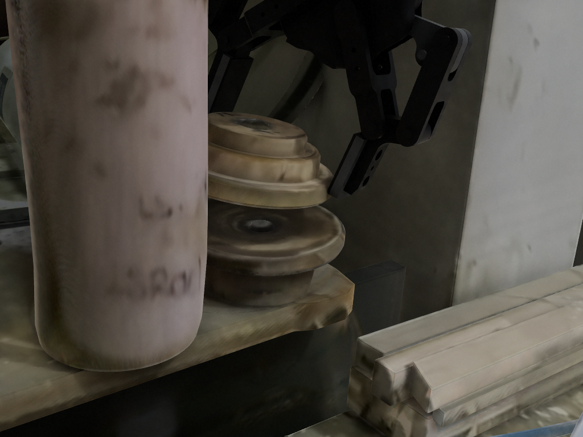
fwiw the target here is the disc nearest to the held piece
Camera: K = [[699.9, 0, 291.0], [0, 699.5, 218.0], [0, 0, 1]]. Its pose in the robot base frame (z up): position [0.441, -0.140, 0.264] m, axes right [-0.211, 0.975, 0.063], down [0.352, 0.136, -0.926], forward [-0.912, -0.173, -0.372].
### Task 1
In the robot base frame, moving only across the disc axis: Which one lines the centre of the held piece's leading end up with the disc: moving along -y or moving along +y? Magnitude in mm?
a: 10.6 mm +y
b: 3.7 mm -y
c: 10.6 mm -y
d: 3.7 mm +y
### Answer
a
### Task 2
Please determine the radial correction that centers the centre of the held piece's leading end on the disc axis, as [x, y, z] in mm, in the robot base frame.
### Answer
[4.5, 10.6, 0.0]
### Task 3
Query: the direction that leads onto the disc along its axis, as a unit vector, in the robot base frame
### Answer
[0.00, 0.00, -1.00]
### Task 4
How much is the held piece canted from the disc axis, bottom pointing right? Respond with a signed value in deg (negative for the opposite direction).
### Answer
-6.4
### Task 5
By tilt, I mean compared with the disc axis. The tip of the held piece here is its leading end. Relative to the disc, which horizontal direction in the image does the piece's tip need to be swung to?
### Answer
Right
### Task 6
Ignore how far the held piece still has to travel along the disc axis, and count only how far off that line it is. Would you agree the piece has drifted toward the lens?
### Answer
No
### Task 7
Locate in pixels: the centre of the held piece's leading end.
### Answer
(247, 180)
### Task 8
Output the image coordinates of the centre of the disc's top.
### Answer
(261, 222)
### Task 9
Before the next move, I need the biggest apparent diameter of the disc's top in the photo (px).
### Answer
167
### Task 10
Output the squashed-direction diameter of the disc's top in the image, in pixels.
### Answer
63
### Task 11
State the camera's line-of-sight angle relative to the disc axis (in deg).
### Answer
67.7
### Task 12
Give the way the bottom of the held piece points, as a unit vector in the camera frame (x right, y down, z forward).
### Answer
[-0.17, 0.93, 0.32]
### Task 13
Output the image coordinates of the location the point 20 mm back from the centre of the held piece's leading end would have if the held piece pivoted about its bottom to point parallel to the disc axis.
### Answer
(248, 145)
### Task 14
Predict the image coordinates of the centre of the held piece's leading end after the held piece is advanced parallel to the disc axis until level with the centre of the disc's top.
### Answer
(245, 216)
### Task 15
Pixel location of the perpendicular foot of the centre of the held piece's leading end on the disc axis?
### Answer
(263, 184)
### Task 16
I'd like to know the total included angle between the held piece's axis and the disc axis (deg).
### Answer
6.9
